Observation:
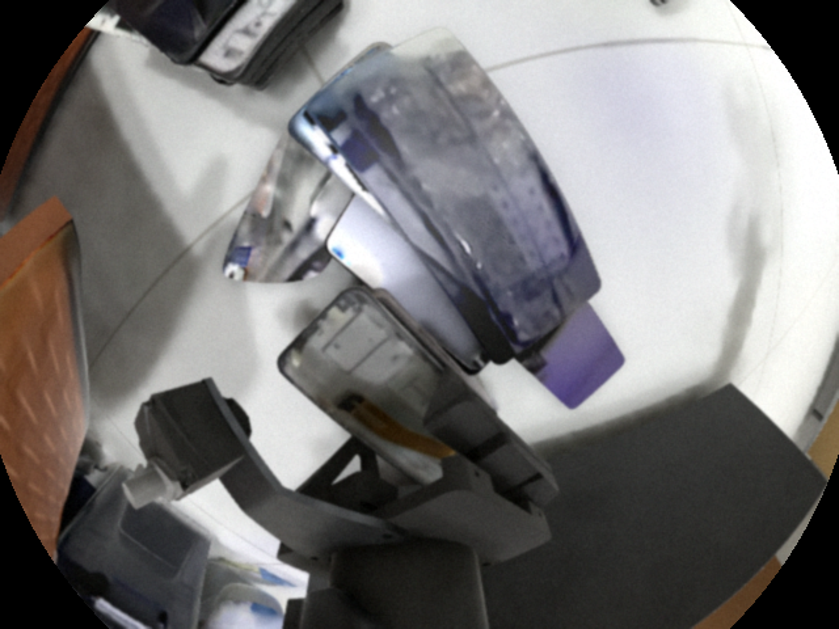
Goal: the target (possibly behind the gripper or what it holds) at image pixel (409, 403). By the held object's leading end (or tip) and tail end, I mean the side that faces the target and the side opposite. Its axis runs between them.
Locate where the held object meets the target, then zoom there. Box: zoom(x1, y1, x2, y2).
zoom(190, 210, 580, 600)
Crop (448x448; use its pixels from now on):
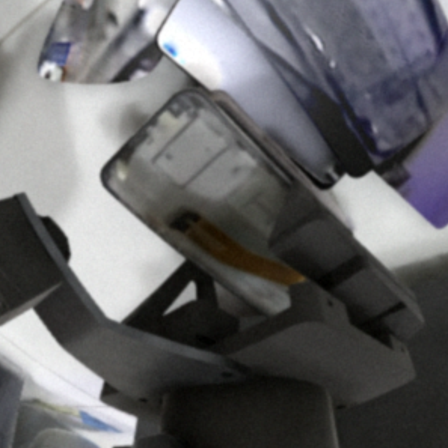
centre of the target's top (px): (251, 222)
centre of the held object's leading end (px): (251, 234)
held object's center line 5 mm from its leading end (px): (251, 240)
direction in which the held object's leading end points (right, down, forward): [0.02, -0.34, 0.94]
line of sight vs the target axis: 40°
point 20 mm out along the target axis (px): (252, 245)
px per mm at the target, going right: 1.7
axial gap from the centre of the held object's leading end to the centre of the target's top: 1.56 cm
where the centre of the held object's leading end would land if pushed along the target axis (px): (250, 216)
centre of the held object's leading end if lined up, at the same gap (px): (252, 240)

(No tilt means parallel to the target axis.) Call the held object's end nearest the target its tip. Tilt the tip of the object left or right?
Left

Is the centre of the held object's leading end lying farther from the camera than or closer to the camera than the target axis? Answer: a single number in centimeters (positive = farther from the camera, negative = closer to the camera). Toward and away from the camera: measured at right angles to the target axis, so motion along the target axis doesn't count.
-0.42

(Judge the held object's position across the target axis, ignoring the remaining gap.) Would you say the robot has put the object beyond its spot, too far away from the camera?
No

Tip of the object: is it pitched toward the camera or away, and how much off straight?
Away, 4°

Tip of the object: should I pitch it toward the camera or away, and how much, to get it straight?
Toward, 4°
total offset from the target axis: 0.42 cm
